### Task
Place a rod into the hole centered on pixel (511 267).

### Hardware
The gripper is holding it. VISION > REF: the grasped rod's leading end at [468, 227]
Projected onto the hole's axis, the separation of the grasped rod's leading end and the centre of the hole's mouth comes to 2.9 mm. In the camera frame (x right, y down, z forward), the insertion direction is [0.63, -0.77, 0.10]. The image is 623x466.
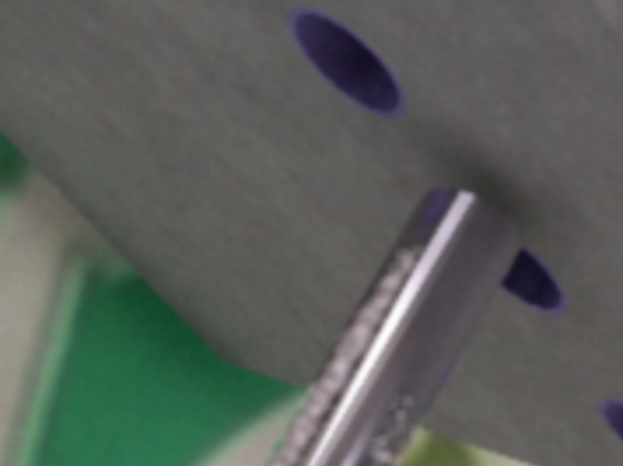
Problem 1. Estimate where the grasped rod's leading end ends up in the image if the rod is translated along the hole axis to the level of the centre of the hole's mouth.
[495, 194]
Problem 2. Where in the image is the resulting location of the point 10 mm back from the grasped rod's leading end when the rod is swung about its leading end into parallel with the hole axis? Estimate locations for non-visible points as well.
[375, 340]
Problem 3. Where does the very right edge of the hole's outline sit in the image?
[559, 306]
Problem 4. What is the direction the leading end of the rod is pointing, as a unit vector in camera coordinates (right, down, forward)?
[0.48, -0.82, 0.31]
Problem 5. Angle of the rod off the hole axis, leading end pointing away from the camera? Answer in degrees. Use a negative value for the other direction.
13
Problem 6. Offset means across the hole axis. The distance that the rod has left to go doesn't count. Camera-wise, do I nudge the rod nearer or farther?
farther
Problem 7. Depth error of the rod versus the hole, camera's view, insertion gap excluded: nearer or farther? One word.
nearer
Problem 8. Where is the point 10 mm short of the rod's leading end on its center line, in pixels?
[401, 343]
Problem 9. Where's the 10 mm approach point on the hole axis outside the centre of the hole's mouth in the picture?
[425, 372]
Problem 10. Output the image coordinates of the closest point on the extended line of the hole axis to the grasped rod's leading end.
[486, 298]
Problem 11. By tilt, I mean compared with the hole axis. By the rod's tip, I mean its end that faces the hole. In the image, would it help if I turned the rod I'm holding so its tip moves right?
Yes
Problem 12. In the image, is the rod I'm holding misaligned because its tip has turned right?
No
